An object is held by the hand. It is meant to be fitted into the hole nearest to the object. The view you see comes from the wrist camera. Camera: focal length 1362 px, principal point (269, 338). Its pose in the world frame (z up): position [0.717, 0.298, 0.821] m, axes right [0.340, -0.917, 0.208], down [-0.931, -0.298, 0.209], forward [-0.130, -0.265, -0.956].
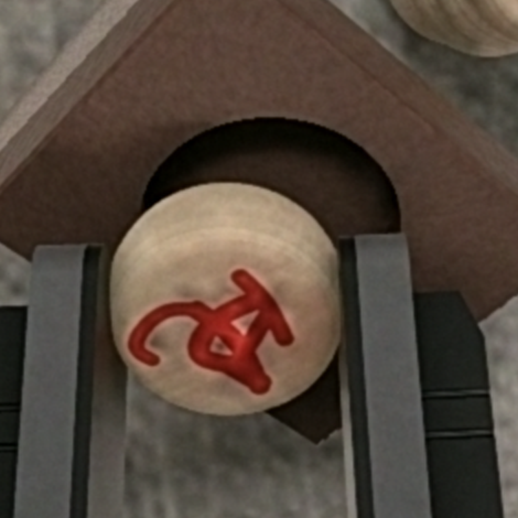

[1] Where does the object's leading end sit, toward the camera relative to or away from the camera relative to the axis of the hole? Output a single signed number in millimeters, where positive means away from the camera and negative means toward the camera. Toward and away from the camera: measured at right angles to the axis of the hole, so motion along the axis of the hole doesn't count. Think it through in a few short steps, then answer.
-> Leading end at (228, 271), hole at (270, 229)
Gap along the axis ≈ 11.3 mm
Pushed straight in, it lands at (230, 209)
Its miss has a component of 18.5 px toward the camera
Scale that way ≈ 6.95 px/mm
Offset = 18.5 / 6.95 = 2.7 mm
Final answer: -2.7
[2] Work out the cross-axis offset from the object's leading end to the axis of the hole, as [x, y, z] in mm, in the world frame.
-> [-0.6, -5.3, -0.4]
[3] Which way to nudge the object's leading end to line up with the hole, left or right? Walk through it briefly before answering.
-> Leading end at (228, 271), hole at (270, 229)
Gap along the axis ≈ 11.3 mm
Pushed straight in, it lands at (230, 209)
Its miss has a component of 39.7 px left
Scale that way ≈ 8.65 px/mm
Offset = 39.7 / 8.65 = 4.6 mm
Final answer: right
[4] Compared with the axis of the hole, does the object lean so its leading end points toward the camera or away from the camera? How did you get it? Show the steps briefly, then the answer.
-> If it were straight, the object would be seen about 39° from end-on
It's seen about 34° from end-on
Its rear end leans 39 - 34 = 5° toward the camera, so its leading end points away from the camera
Final answer: away
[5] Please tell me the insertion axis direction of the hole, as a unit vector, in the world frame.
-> [0.52, 0.00, -0.85]
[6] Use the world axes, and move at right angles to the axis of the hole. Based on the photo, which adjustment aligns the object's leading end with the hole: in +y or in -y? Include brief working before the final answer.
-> Move right ≈ 4.6 mm, along [0.32, -0.93, 0.20]
Move away from the camera ≈ 2.7 mm, along [-0.79, -0.38, -0.49]
y: 4.6 × -0.93 + 2.7 × -0.38 = -5.3 mm
Final answer: -y
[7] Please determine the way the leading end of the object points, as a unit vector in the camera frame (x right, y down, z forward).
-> [0.00, -0.60, 0.80]
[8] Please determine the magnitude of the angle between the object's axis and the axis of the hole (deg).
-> 5 degrees
